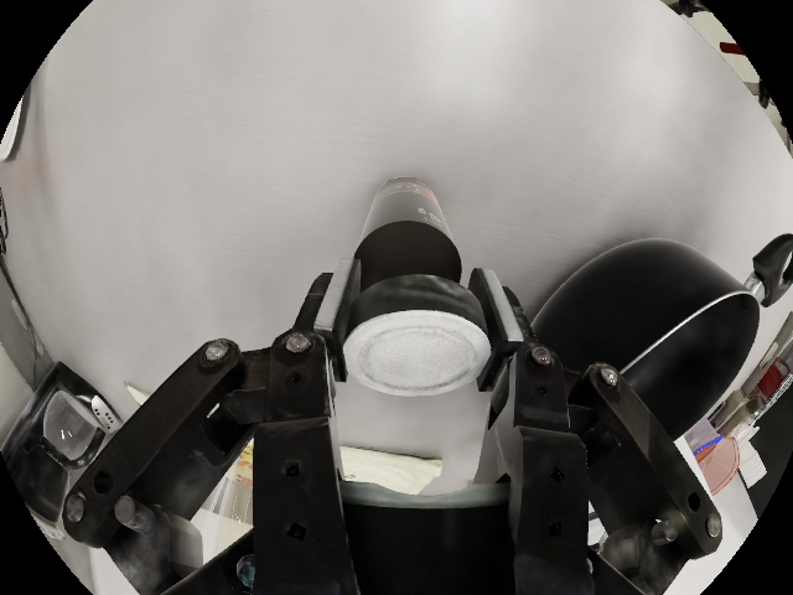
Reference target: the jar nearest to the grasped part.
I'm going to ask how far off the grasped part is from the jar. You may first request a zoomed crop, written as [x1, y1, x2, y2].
[290, 150, 540, 400]
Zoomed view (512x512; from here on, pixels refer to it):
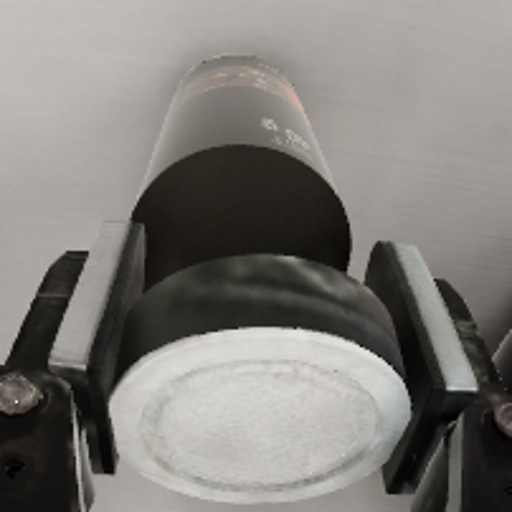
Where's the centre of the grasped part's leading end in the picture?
(257,361)
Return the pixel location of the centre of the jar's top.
(239,252)
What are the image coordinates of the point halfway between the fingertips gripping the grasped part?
(253,272)
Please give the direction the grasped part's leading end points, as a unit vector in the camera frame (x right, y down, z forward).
[0.02, -0.71, 0.71]
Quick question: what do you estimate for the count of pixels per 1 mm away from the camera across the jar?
4.9
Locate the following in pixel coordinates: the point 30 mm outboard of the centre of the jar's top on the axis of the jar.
(241,359)
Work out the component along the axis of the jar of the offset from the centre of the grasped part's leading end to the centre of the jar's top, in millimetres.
26.3
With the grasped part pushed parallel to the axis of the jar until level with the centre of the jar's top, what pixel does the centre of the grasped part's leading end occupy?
(252,269)
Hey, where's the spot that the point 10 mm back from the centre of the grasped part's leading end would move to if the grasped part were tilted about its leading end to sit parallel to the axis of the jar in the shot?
(259,409)
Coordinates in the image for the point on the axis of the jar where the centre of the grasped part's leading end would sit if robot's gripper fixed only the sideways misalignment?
(241,342)
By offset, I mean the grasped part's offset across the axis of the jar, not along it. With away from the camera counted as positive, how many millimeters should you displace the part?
-3.5 mm
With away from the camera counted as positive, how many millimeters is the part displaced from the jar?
3.5 mm
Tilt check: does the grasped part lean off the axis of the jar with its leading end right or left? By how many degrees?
1° right
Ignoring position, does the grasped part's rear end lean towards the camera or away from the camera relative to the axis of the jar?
Away
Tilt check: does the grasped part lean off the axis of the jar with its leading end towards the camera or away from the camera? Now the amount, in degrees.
11° towards
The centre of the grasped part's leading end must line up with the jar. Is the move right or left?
Left
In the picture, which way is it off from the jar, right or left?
right
